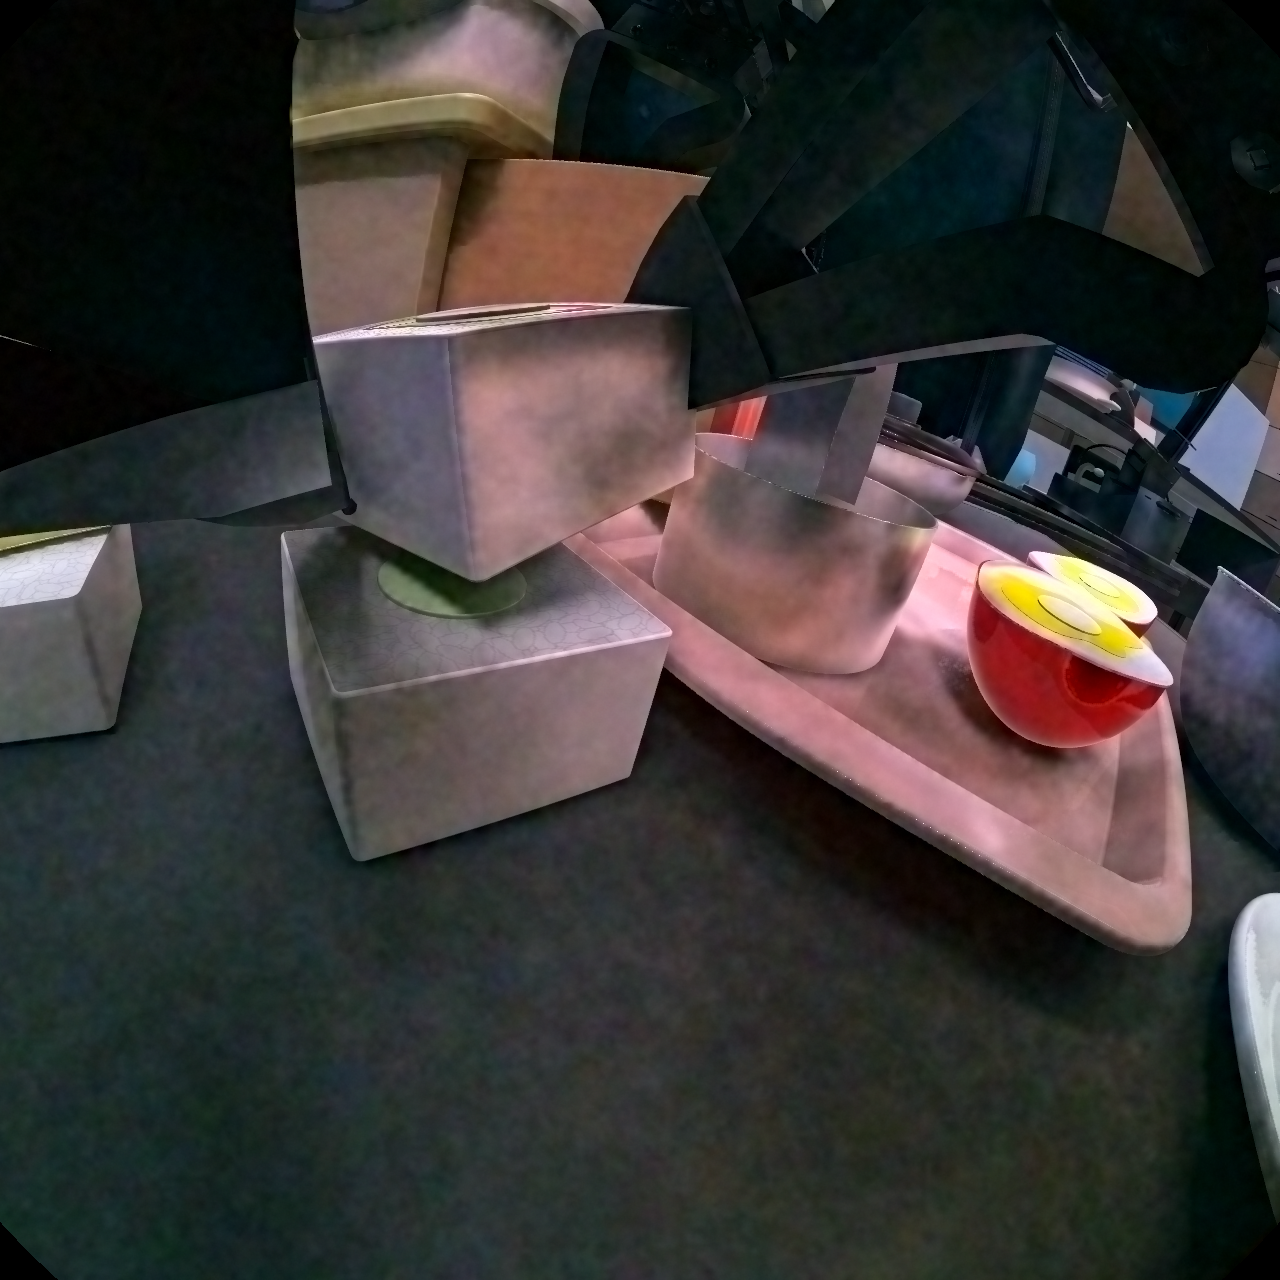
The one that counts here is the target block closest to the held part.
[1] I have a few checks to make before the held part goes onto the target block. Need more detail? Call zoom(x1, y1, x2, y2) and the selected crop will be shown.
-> zoom(250, 210, 860, 820)
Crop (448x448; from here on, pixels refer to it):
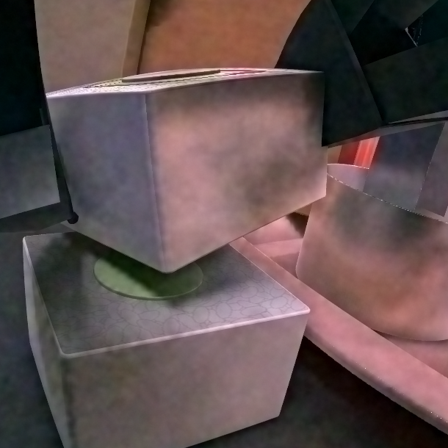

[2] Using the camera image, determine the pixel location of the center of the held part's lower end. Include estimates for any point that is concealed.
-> (181, 206)

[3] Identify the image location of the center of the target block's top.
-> (152, 265)

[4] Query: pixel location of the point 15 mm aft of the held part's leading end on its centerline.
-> (174, 124)

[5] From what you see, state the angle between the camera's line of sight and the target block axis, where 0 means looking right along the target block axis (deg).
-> 64.7

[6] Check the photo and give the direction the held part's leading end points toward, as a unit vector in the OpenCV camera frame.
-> [-0.01, 0.82, 0.58]

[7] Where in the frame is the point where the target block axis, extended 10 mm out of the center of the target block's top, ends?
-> (159, 205)

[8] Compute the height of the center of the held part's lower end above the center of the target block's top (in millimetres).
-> 6

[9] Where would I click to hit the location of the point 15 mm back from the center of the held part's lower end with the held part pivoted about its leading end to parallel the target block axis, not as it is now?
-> (195, 123)

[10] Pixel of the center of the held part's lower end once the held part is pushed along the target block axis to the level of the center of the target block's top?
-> (176, 239)

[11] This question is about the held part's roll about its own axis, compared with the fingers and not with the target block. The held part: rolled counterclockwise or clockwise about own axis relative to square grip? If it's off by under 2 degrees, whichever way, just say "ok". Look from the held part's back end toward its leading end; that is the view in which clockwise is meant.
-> Counterclockwise

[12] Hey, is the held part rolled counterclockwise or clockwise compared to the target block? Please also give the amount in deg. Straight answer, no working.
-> 15.5 degrees counterclockwise

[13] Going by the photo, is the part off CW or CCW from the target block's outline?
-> It's off 15.5° CCW.

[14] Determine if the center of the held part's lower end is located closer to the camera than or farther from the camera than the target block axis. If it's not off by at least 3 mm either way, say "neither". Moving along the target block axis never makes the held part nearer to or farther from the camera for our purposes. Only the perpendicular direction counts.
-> Farther

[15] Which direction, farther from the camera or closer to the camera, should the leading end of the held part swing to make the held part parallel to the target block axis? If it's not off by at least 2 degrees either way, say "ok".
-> Closer

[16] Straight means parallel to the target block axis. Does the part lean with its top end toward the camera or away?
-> toward

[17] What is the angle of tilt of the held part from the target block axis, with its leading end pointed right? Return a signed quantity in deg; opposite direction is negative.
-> 13.4

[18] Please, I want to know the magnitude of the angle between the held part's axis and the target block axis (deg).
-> 13.7
